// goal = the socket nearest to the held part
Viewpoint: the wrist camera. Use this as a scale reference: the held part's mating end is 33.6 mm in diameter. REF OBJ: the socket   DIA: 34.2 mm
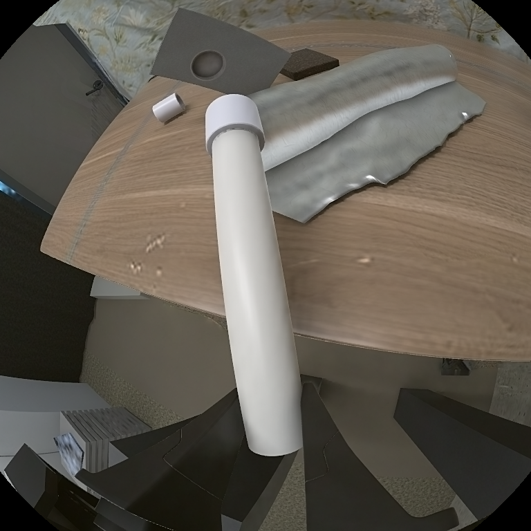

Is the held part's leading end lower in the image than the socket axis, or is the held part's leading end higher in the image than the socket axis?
Lower

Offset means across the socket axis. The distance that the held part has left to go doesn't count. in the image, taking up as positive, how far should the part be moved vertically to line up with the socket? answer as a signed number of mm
+8.7 mm

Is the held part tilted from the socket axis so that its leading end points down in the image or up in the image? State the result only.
Up

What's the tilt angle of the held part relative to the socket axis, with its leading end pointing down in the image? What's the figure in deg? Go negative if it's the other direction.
-11

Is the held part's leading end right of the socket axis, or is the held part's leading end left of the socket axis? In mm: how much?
0.3 mm right

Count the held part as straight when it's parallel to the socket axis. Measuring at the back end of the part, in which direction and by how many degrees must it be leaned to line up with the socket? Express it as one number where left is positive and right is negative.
-8°

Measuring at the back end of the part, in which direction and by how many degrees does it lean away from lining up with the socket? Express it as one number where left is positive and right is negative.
+8°
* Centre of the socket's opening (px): [208, 65]
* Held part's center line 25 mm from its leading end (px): [234, 139]
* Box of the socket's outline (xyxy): [191, 50, 224, 79]
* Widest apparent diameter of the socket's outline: 34 px
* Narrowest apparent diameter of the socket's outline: 28 px
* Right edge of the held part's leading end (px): [257, 112]
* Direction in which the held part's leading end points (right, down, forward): [-0.15, -0.96, 0.25]
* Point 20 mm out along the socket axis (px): [210, 69]
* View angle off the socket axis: 14°

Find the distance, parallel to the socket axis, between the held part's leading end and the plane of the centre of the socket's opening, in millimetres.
Hard to tell from nearly end-on: roughly 114 to 142 mm. A look from the side would help.
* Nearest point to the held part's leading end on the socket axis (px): [230, 102]
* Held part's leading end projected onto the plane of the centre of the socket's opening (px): [209, 72]
